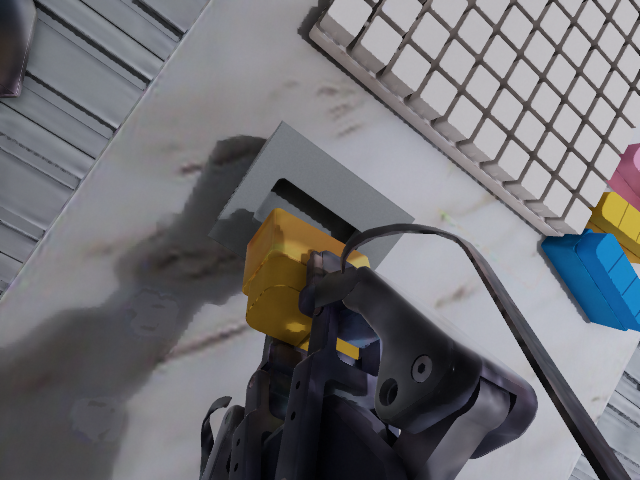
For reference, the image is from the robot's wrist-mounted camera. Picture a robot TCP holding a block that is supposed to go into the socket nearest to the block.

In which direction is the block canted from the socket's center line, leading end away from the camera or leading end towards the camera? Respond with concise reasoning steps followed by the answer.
Leading end at (309, 253)
10 mm back along its center line: (310, 264)
If it were straight, that would be at (309, 259)
The difference has a component of 5.3 px away from the camera
At about 1.74 px/mm, that's 5.3 / 1.74 = 3.0 mm
Its tail end leans asin(3.0 / 10) = 17° that way, so its leading end points towards the camera
So: towards

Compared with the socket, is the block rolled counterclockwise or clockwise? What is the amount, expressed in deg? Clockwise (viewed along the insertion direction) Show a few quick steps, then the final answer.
Across its leading end, its midline runs from (259, 227) to (353, 276)
Matched to the socket, that would run from (260, 226) to (352, 277)
So it's rolled about 2° counterclockwise
So: 2 deg counterclockwise

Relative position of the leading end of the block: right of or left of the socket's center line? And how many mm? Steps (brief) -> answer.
Leading end at (309, 253), socket at (309, 228)
Gap along the axis ≈ 27.0 mm
Pushed straight in, it lands at (307, 240)
Its miss has a component of 2.5 px left
Scale that way ≈ 1.58 px/mm
Offset = 2.5 / 1.58 = 1.6 mm
So: 1.6 mm left

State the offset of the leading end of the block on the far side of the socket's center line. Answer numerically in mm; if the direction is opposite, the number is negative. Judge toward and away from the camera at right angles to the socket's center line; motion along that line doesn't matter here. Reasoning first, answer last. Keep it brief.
Leading end at (309, 253), socket at (309, 228)
Gap along the axis ≈ 27.0 mm
Pushed straight in, it lands at (307, 240)
Its miss has a component of 11.4 px away from the camera
Scale that way ≈ 1.52 px/mm
Offset = 11.4 / 1.52 = 7.5 mm
So: 7.5
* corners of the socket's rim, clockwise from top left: (280, 175), (367, 236), (335, 277), (249, 221)
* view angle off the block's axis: 36 deg
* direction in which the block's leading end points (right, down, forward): [-0.07, -0.56, 0.83]
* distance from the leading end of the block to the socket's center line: 7.7 mm
